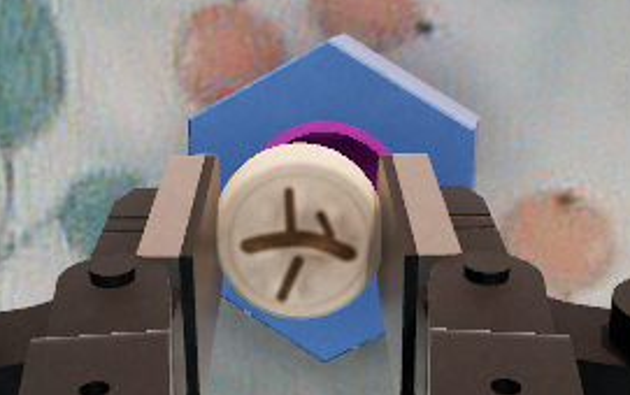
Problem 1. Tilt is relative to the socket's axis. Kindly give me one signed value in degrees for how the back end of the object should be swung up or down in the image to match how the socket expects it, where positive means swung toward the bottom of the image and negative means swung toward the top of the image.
-4.7°
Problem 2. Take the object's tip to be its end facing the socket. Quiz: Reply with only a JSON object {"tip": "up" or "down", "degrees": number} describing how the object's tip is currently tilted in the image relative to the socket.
{"tip": "up", "degrees": 4.7}
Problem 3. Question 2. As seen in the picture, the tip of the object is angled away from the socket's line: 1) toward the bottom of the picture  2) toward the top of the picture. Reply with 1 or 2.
2
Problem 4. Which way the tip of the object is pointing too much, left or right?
It points too much to the left.
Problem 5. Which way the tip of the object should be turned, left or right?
It should be turned to the right.
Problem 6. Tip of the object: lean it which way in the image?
Right
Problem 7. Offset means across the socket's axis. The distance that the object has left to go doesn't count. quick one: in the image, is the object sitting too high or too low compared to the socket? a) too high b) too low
a
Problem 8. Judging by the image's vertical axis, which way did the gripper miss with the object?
Up
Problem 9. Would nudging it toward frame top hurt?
Yes
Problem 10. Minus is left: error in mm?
0.7 mm
